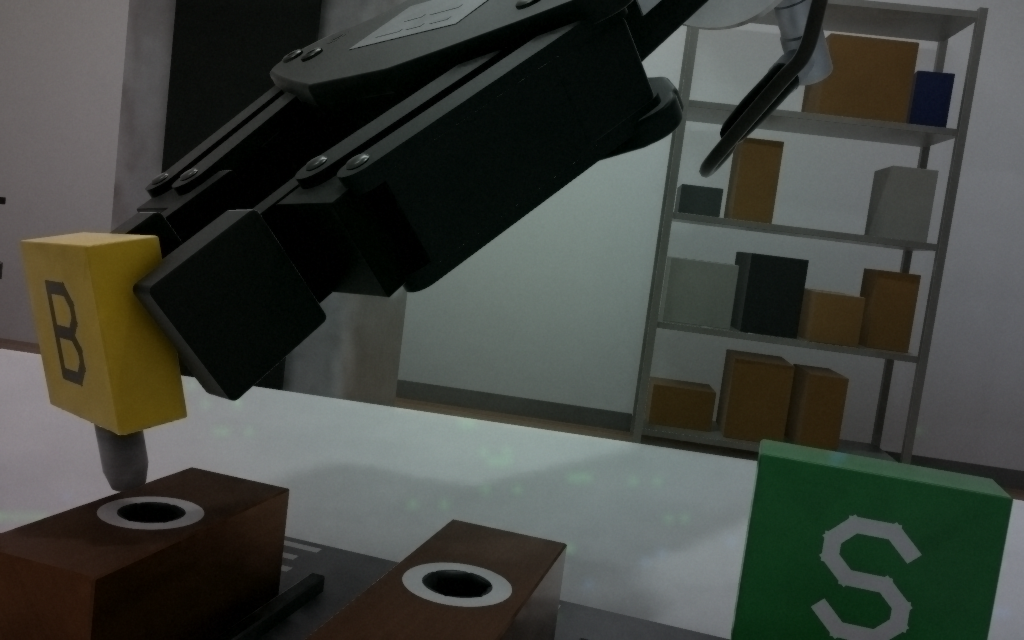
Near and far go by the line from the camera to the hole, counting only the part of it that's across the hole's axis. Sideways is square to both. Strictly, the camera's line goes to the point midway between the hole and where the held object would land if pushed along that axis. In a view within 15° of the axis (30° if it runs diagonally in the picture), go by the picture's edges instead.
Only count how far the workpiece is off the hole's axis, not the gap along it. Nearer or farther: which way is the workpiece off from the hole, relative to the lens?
Farther
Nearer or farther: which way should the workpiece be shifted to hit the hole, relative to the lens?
Nearer
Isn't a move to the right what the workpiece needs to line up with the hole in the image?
Yes
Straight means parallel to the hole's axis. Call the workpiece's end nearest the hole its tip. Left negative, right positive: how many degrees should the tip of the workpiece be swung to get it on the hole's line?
-13°
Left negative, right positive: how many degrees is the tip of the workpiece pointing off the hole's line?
13°
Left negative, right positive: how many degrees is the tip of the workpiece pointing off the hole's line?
13°
